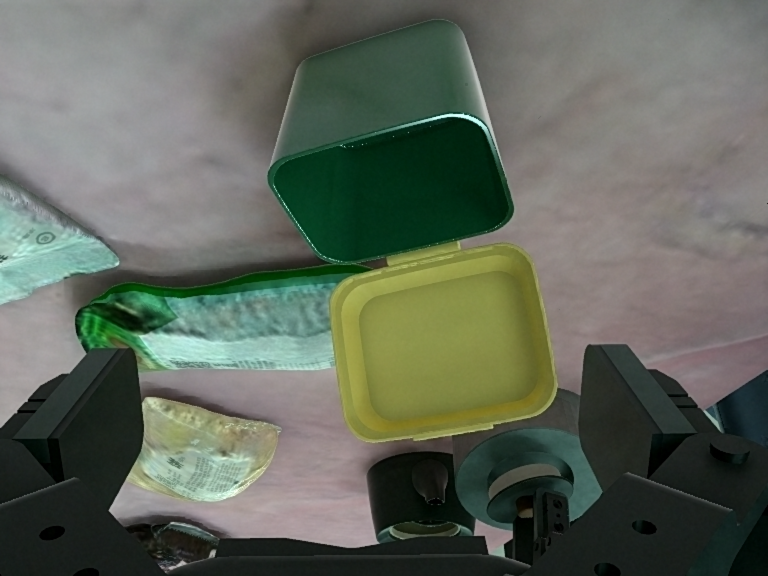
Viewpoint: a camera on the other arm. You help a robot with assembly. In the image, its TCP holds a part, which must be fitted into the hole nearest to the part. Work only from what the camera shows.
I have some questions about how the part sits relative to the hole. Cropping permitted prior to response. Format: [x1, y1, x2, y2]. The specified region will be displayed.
[440, 350, 640, 550]
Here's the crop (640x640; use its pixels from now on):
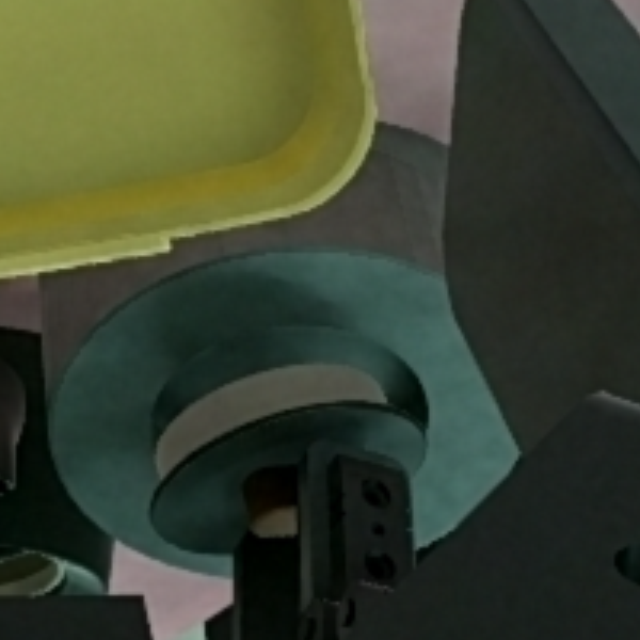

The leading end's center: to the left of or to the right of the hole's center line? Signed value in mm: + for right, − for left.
-4.3

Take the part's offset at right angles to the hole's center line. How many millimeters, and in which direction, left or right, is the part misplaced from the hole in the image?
4.3 mm, left

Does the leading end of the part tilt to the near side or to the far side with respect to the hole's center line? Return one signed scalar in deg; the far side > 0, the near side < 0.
-16

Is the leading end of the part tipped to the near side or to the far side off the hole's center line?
near side

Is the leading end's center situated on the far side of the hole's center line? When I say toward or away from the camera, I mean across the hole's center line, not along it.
no

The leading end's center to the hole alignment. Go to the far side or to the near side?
far side

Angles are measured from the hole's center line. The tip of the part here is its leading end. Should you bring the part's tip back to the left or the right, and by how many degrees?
The right, 10°

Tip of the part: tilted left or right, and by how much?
Left by 10°
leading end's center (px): (268, 426)
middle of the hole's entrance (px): (288, 424)
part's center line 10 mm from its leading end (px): (283, 468)
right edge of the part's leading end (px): (382, 392)
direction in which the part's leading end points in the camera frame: [-0.20, -0.71, 0.67]
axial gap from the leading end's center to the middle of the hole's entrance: 15.2 mm
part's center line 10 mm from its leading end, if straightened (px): (274, 462)
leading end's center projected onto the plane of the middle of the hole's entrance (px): (259, 373)
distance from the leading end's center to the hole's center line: 17.6 mm
